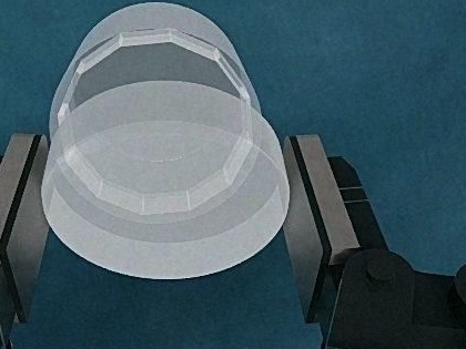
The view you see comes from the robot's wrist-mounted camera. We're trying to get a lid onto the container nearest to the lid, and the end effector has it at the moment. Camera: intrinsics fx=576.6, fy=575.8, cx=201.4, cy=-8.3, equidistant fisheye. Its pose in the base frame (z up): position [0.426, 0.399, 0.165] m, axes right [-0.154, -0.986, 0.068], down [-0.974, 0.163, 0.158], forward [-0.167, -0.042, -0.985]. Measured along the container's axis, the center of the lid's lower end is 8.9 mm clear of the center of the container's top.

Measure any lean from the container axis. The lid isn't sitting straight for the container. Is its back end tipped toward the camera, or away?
Away
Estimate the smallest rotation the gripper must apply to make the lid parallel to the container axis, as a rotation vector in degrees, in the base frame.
[4, 19, 0]
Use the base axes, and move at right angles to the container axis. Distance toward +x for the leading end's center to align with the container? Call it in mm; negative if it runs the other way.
7.3
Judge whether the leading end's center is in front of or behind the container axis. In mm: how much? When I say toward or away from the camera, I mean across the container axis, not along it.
behind, 7.0 mm
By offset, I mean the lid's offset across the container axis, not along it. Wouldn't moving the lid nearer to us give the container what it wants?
Yes
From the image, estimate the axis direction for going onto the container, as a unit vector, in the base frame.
[0.00, 0.00, -1.00]
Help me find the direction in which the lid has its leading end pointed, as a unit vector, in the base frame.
[0.32, -0.07, -0.95]
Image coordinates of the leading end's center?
(165, 173)
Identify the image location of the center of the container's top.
(155, 130)
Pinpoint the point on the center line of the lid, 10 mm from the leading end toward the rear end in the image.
(165, 205)
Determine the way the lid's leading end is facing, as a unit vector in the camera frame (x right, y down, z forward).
[-0.05, -0.47, 0.88]
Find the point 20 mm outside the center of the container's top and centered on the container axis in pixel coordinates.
(154, 167)
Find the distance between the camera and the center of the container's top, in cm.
14.0 cm
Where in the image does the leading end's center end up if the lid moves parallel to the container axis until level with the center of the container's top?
(165, 156)
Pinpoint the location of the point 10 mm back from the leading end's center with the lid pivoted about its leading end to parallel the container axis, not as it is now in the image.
(166, 194)
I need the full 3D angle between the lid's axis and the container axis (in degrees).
19°
